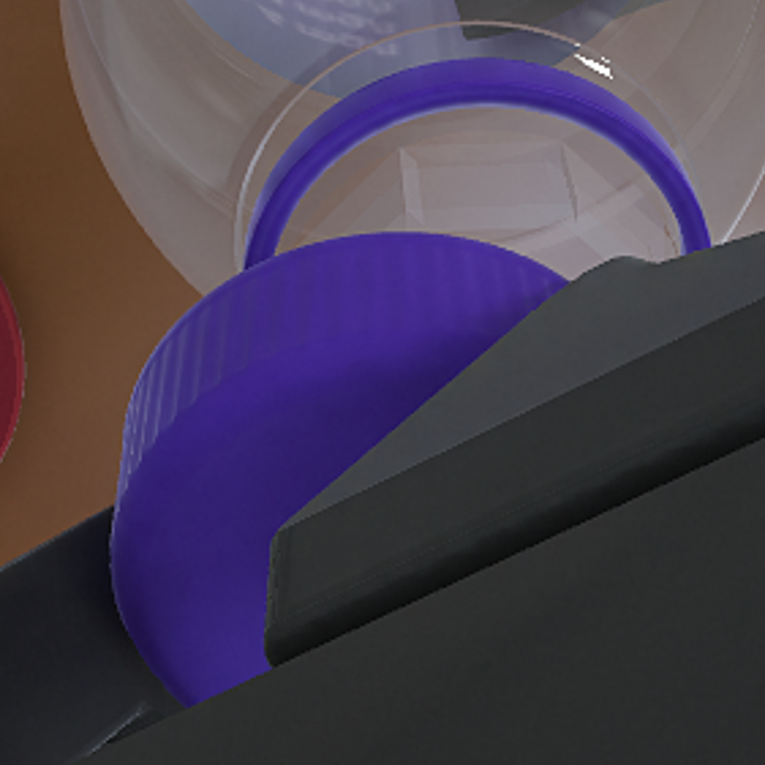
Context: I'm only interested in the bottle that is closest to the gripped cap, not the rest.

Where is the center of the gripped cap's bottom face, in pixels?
(391, 449)
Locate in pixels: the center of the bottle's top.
(492, 384)
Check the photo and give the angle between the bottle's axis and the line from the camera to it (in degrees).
31°
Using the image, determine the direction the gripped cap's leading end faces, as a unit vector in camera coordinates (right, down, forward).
[-0.12, -0.59, 0.80]
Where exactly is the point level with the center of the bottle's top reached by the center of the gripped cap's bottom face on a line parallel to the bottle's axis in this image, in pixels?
(389, 418)
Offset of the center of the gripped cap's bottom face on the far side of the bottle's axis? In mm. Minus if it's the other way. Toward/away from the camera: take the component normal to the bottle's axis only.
1
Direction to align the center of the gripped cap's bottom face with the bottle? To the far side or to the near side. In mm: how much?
near side, 1 mm
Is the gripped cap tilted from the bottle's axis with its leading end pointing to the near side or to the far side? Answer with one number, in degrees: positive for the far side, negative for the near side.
-7
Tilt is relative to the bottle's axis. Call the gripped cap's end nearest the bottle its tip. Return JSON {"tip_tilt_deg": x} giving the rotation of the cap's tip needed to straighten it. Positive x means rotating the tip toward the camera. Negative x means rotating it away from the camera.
{"tip_tilt_deg": -7}
